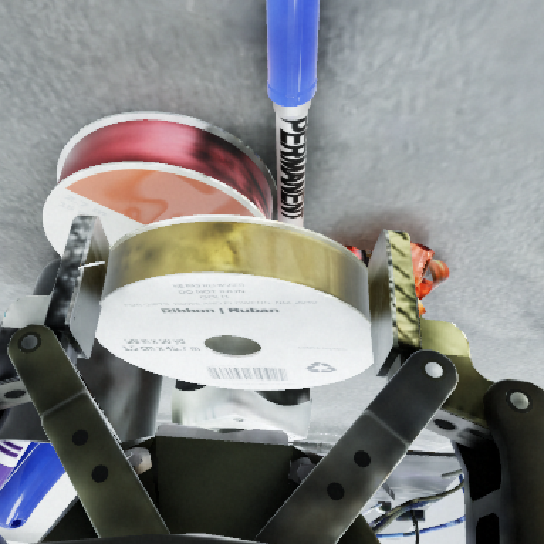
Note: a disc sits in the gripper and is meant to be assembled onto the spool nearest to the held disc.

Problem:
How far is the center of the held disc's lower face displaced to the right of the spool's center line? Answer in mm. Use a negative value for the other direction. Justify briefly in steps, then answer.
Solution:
Leading end at [234, 294], spool at [159, 247]
Gap along the axis ≈ 29.1 mm
Pushed straight on, it lands at [241, 230]
Its miss has a component of 78.4 px to the right
Scale that way ≈ 2.43 px/mm
Offset = 78.4 / 2.43 = 32.3 mm
Final answer: 32.3

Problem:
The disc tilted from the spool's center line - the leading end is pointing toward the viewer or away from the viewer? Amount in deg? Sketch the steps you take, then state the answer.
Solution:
If it were straight, the disc would be seen about 61° from end-on
It's seen about 62° from end-on
Its back end leans 62 - 61 = 1° away from the viewer, so its leading end points toward the viewer
Final answer: Toward, 1°

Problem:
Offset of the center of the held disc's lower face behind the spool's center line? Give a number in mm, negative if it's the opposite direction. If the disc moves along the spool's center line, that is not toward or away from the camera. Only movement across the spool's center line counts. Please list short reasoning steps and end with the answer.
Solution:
Leading end at [234, 294], spool at [159, 247]
Gap along the axis ≈ 29.1 mm
Pushed straight on, it lands at [241, 230]
Its miss has a component of 28.6 px toward the viewer
Scale that way ≈ 1.39 px/mm
Offset = 28.6 / 1.39 = 20.6 mm
Final answer: -20.6
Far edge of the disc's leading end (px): [219, 343]
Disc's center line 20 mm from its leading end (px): [230, 344]
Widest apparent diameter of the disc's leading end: 274 px
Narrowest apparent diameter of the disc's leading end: 130 px
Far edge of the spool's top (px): [158, 301]
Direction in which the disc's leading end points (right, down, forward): [0.10, -0.90, 0.43]
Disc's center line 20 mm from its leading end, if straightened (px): [230, 344]
